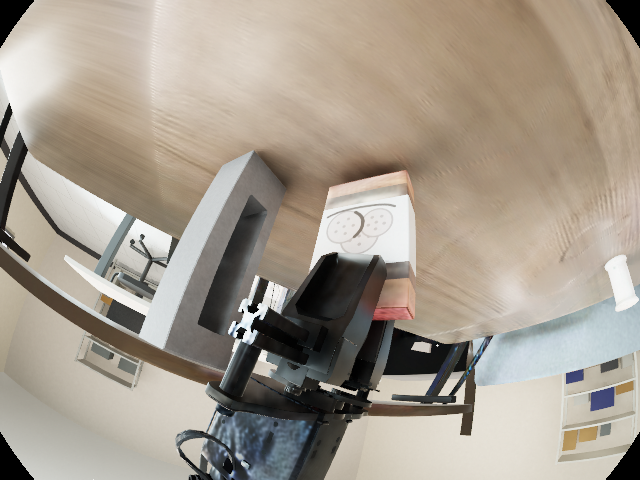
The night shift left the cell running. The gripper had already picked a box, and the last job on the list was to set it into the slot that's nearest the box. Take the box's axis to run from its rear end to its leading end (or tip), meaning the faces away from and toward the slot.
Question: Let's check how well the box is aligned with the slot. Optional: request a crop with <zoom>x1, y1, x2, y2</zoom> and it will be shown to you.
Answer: <zoom>110, 80, 480, 450</zoom>
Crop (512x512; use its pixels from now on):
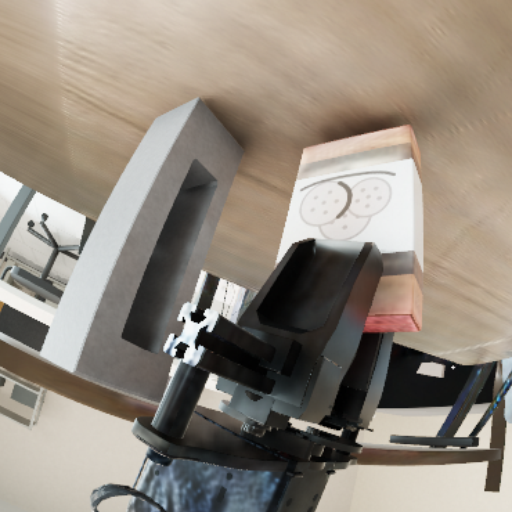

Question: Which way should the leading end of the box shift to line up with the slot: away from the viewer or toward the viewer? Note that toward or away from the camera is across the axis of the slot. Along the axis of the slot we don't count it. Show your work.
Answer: Leading end at (295, 229), slot at (174, 248)
Gap along the axis ≈ 34.4 mm
Pushed straight in, it lands at (227, 238)
Its miss has a component of 53.0 px away from the viewer
Scale that way ≈ 1.74 px/mm
Offset = 53.0 / 1.74 = 30.5 mm
So: Toward
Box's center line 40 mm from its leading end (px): (399, 215)
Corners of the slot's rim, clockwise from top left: (194, 156), (219, 182), (157, 355), (120, 338)
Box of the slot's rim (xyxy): [120, 156, 219, 355]
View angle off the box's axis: 61 degrees
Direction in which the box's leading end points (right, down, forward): [-0.86, 0.12, 0.49]
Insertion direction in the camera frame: [-0.86, 0.13, 0.50]
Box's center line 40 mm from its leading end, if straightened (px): (399, 215)
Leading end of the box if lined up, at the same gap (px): (247, 239)
